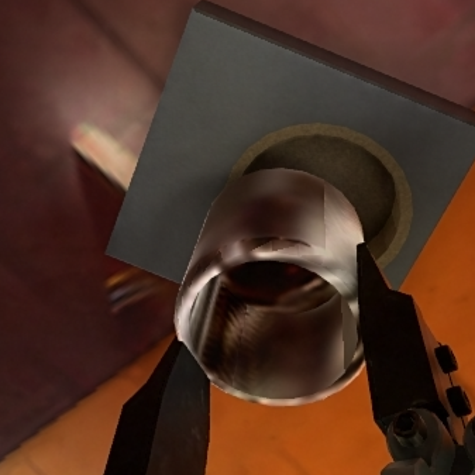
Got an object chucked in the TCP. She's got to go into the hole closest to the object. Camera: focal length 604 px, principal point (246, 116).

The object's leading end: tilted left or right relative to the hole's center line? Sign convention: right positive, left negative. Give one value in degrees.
1
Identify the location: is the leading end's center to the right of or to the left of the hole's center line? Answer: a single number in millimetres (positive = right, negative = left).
-10.5
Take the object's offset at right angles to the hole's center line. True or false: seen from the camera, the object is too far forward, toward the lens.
False
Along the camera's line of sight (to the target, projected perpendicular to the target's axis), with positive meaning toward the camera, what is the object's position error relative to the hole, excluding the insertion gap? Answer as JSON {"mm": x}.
{"mm": -10.4}
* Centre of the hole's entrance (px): (316, 211)
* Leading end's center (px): (282, 240)
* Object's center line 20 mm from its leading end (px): (277, 275)
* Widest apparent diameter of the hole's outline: 167 px
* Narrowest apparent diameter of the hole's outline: 147 px
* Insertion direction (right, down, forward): [0.11, -0.33, 0.94]
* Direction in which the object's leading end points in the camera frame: [0.12, -0.33, 0.93]
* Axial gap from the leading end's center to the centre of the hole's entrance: 2.8 mm
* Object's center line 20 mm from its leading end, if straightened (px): (278, 275)
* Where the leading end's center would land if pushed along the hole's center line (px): (282, 236)
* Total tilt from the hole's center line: 1 deg
